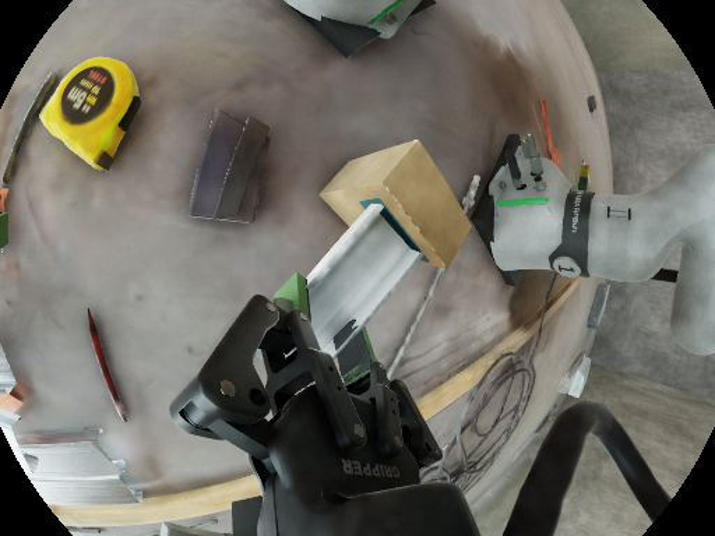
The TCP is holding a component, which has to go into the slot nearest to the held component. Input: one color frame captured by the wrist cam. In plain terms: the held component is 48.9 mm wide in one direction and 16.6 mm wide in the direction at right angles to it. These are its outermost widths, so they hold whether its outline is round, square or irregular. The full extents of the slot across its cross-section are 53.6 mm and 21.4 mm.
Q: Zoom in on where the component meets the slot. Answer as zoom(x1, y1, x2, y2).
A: zoom(200, 100, 530, 430)
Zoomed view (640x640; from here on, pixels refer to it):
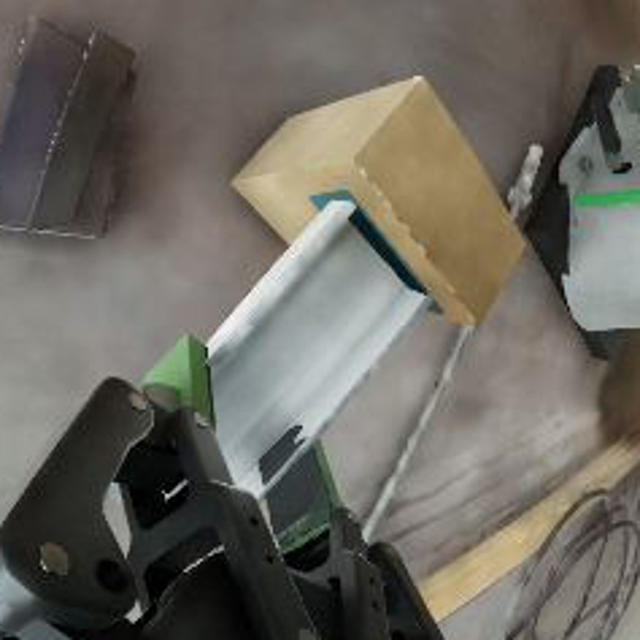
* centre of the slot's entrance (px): (378,255)
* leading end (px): (383,250)
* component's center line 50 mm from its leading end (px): (287,362)
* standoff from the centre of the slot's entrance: 4.5 mm
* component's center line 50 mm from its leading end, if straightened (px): (298,369)
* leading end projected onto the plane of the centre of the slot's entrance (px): (390,240)
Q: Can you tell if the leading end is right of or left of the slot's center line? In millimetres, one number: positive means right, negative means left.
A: 0.3
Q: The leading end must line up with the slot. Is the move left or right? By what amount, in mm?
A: left, 0.3 mm
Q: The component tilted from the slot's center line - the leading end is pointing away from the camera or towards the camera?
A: towards
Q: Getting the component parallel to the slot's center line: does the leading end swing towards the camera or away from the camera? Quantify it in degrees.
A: away, 8.8°
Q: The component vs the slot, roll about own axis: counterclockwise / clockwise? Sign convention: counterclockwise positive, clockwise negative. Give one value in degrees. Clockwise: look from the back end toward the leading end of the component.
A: 3.5
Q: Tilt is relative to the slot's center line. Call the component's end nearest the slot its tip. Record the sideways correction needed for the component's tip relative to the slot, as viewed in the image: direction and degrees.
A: Left, 4.9°
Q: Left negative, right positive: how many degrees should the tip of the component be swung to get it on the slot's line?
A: -4.9°
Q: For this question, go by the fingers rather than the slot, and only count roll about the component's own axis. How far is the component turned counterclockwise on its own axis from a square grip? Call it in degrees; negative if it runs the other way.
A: 2.7
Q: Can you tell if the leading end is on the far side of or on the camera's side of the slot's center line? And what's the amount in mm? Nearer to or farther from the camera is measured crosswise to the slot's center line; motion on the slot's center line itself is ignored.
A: Unclear from this view: probably between 20.0 mm to the camera's side and 9.0 mm to the camera's side. A closer look or another angle would help.
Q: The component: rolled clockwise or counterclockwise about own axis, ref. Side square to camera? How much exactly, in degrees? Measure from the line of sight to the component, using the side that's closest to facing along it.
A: clockwise, 28.3°
